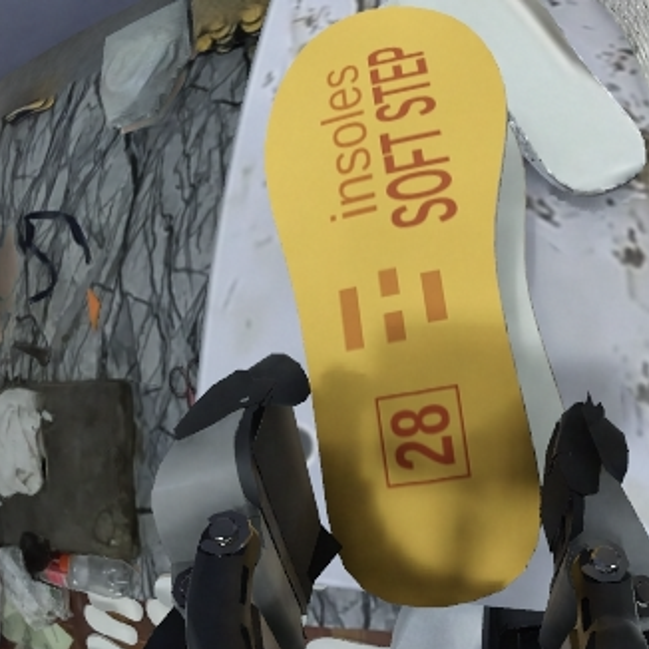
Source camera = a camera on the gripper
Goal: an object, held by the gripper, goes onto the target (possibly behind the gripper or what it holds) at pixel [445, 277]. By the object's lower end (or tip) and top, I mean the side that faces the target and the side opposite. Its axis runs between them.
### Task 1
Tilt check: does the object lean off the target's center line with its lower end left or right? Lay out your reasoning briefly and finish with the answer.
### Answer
Lower end at [388, 251]
10 mm back along its center line: [379, 238]
If it were straight, that would be at [381, 238]
The difference has a component of 2.1 px left
At about 3.83 px/mm, that's 2.1 / 3.83 = 0.5 mm
Its top leans asin(0.5 / 10) = 3° that way, so its lower end points right
Answer: right

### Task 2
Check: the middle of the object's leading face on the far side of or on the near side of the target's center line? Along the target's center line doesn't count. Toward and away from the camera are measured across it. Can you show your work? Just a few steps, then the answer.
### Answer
Lower end at [388, 251], target at [445, 277]
Gap along the axis ≈ 50.0 mm
Pushed straight on, it lands at [411, 296]
Its miss has a component of 7.8 px to the near side
Scale that way ≈ 2.55 px/mm
Offset = 7.8 / 2.55 = 3.1 mm
Answer: near side

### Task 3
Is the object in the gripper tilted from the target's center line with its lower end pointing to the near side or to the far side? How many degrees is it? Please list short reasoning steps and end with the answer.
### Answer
Lower end at [388, 251]
10 mm back along its center line: [379, 238]
If it were straight, that would be at [381, 238]
The difference has a component of 1.7 px to the far side
At about 3.4 px/mm, that's 1.7 / 3.4 = 0.5 mm
Its top leans asin(0.5 / 10) = 3° that way, so its lower end points to the near side
Answer: near side, 3 degrees
